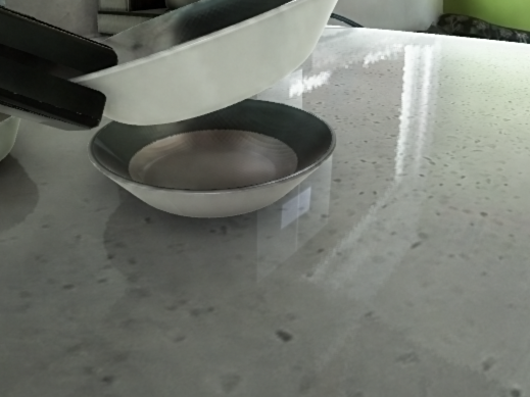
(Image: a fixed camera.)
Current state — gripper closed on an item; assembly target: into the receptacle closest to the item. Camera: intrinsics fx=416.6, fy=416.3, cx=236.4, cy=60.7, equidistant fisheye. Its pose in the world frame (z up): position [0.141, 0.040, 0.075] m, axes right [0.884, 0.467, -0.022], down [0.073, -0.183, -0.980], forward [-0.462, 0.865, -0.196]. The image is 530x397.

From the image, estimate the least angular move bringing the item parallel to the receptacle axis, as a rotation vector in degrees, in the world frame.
[-10, 14, 0]
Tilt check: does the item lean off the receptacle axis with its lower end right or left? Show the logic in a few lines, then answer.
Lower end at (214, 81)
20 mm back along its center line: (190, 15)
If it were straight, that would be at (211, 11)
The difference has a component of 21.6 px left
At about 3.62 px/mm, that's 21.6 / 3.62 = 6.0 mm
Its top leans asin(6.0 / 20) = 17° that way, so its lower end points right
Answer: right
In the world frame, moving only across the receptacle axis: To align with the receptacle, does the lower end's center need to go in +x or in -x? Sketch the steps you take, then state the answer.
Move right ≈ -1.5 mm, along [0.85, 0.53, 0.00]
Move away from the camera ≈ 27.3 mm, along [-0.53, 0.85, 0.00]
x: -1.5 × 0.85 + 27.3 × -0.53 = -15.7 mm
Answer: -x
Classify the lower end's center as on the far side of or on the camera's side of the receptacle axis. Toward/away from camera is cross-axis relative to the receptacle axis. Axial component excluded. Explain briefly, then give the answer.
Lower end at (214, 81), receptacle at (211, 132)
Gap along the axis ≈ 25.9 mm
Pushed straight in, it lands at (217, 164)
Its miss has a component of 31.8 px towards the camera
Scale that way ≈ 1.16 px/mm
Offset = 31.8 / 1.16 = 27.4 mm
Answer: camera's side
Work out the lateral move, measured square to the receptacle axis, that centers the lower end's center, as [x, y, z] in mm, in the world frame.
[-15.6, 22.4, 0.0]
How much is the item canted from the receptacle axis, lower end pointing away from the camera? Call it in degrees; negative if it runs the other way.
2
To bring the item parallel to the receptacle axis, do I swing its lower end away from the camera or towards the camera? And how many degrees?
towards, 2 degrees
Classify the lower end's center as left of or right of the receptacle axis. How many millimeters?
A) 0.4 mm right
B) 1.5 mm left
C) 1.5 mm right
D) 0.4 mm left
C
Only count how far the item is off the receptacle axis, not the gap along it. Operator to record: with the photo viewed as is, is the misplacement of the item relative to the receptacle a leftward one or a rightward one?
Rightward
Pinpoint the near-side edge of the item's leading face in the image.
(217, 116)
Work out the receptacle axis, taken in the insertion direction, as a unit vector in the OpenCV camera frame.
[0.02, 0.98, 0.20]
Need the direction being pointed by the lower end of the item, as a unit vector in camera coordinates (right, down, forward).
[0.32, 0.92, 0.23]
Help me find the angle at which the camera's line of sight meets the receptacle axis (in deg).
69 degrees
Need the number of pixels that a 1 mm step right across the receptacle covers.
2.7
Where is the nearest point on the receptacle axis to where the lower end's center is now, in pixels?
(208, 63)
